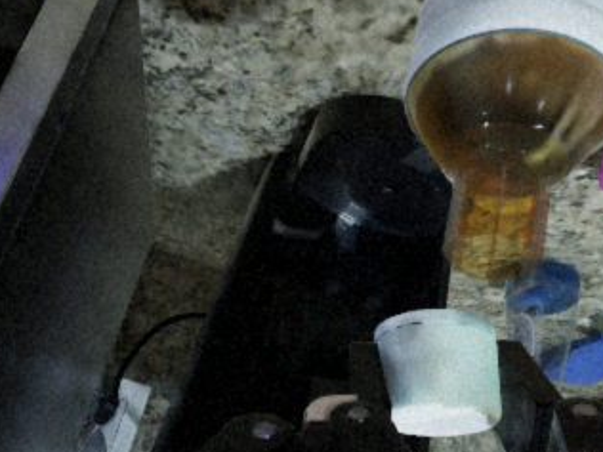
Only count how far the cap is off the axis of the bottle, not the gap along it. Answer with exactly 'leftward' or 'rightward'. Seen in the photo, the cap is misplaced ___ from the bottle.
leftward
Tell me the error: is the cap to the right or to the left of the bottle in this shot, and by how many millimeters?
To the left, 11.7 millimeters
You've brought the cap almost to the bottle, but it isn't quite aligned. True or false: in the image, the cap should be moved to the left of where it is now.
False
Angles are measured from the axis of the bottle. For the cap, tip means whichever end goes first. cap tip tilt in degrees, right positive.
-10
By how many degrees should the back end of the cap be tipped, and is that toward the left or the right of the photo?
10°, toward the left.
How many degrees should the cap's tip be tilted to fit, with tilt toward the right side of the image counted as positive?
10°
